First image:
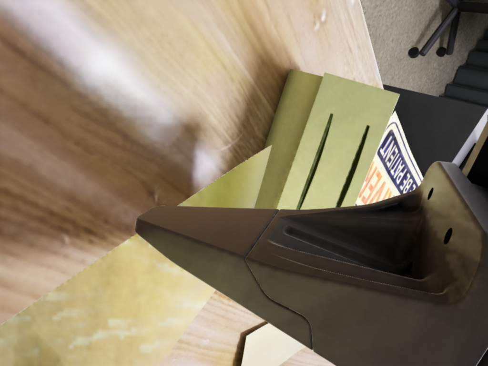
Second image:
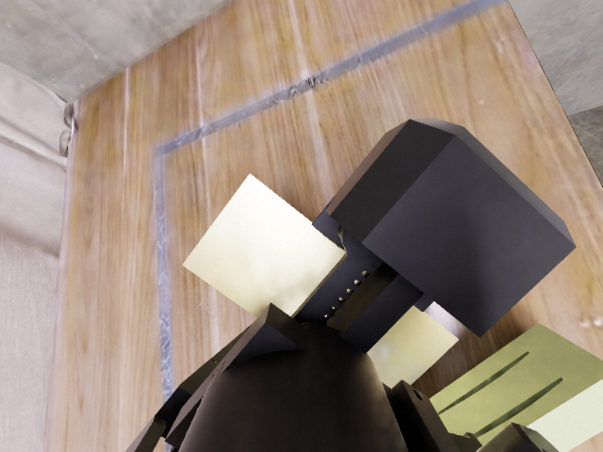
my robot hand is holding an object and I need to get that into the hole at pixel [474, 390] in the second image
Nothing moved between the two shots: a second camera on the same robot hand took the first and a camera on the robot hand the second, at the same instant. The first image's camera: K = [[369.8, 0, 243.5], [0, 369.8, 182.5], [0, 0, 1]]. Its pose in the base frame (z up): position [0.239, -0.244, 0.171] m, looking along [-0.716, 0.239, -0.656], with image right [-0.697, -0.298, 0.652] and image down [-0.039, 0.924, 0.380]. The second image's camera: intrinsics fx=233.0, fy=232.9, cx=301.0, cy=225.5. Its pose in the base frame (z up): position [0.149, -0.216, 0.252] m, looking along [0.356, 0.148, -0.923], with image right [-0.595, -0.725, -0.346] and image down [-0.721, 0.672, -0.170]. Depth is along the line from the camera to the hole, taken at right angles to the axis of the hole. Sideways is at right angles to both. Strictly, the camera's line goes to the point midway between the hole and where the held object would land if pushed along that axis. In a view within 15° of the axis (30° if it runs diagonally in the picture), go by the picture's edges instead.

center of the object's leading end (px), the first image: (253, 207)
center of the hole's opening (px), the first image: (308, 183)
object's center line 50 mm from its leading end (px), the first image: (221, 242)
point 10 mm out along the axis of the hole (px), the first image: (305, 185)
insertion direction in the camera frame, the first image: [0.35, -0.13, 0.93]
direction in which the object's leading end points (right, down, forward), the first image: [0.33, -0.27, 0.90]
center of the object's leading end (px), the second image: (420, 375)
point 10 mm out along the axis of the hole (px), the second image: (464, 380)
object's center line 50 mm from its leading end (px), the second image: (372, 339)
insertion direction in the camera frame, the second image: [0.69, 0.72, 0.07]
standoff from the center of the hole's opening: 6.8 mm
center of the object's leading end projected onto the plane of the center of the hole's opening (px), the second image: (426, 381)
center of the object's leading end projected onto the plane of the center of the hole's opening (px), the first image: (257, 205)

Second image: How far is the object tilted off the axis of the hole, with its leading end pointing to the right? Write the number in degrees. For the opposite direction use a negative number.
8.4

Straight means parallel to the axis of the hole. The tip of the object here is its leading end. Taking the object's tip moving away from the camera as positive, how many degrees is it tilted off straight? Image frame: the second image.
2.3°

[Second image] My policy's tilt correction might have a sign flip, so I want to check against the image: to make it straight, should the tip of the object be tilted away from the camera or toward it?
The tip should be tilted toward the camera.

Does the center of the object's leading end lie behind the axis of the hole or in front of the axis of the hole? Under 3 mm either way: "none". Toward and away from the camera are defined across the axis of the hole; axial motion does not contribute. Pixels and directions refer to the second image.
behind

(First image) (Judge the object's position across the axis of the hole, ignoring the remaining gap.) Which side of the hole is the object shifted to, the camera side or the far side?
The far side, 34.8 mm.

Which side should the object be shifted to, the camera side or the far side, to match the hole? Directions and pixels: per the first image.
The camera side, 34.8 mm.
